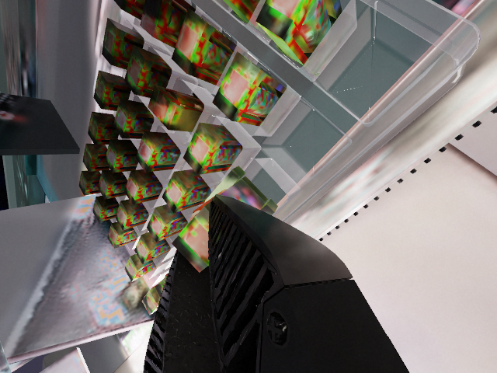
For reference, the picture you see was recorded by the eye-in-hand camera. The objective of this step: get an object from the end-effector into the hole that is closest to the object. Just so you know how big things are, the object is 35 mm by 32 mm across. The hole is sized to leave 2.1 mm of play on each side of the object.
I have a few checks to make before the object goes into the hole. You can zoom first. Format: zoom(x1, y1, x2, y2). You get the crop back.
zoom(170, 90, 370, 290)
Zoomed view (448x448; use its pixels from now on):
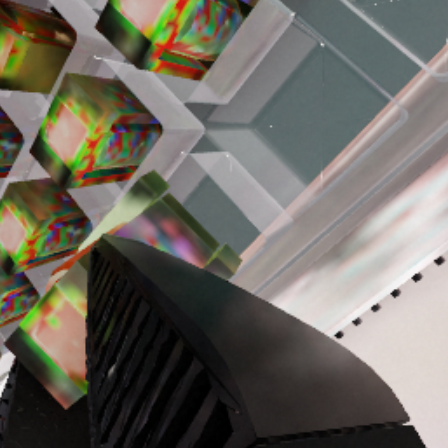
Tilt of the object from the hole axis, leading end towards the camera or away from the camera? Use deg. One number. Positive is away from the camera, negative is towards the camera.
+6.0
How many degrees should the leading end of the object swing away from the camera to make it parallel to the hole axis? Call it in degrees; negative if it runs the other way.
-6.0
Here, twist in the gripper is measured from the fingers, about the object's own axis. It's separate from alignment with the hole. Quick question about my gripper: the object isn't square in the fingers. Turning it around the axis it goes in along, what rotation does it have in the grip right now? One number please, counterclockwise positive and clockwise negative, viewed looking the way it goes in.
-4.5°
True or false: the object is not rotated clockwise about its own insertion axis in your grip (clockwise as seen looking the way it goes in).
False
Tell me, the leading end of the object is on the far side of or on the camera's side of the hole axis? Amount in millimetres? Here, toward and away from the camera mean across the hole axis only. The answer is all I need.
0 mm
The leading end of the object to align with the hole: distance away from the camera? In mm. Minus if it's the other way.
0
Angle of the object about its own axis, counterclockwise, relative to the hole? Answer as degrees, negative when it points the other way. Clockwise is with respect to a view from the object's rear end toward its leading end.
-3.7
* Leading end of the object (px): (169, 241)
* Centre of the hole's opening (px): (186, 235)
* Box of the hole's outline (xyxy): [118, 146, 270, 318]
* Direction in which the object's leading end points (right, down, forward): [0.36, -0.33, 0.87]
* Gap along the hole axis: 11 mm
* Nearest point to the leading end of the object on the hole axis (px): (168, 242)
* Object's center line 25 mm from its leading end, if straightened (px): (116, 263)
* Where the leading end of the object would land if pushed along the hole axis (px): (187, 234)
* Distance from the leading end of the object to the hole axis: 0 mm
